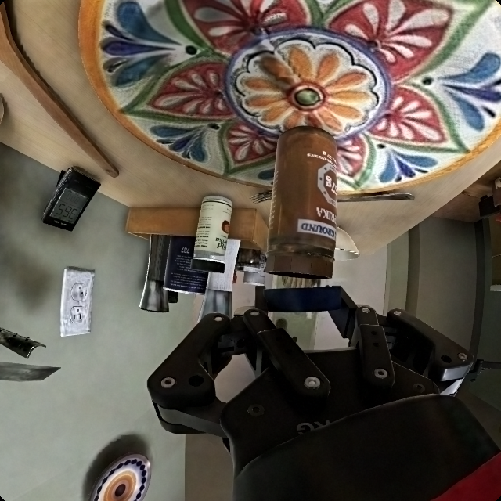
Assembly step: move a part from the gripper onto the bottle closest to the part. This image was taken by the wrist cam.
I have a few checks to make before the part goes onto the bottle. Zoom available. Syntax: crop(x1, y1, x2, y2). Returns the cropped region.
crop(250, 240, 380, 370)
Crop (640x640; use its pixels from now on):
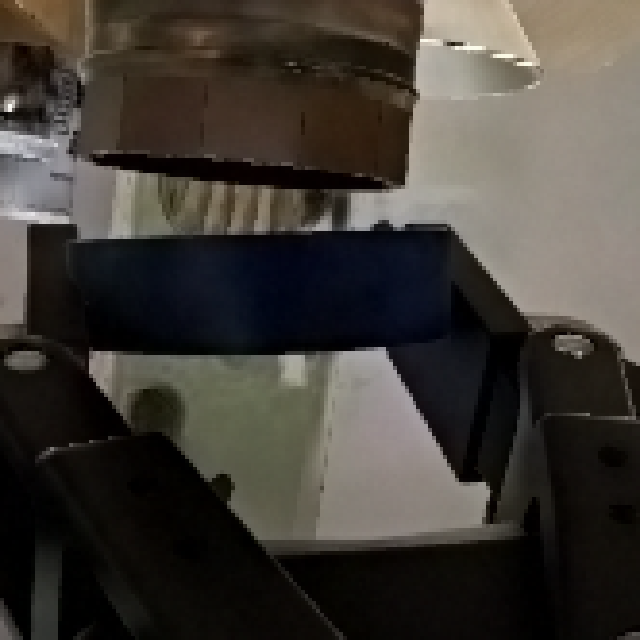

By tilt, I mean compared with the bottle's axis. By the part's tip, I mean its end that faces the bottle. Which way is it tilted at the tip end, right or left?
left

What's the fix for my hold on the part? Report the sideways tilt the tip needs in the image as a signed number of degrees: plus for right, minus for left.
7.3°
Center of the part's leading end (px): (258, 238)
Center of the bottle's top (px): (239, 176)
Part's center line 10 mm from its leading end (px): (259, 314)
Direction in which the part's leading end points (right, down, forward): [0.00, -0.98, 0.18]
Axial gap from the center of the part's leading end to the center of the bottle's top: 8 mm
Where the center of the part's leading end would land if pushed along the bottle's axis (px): (264, 177)
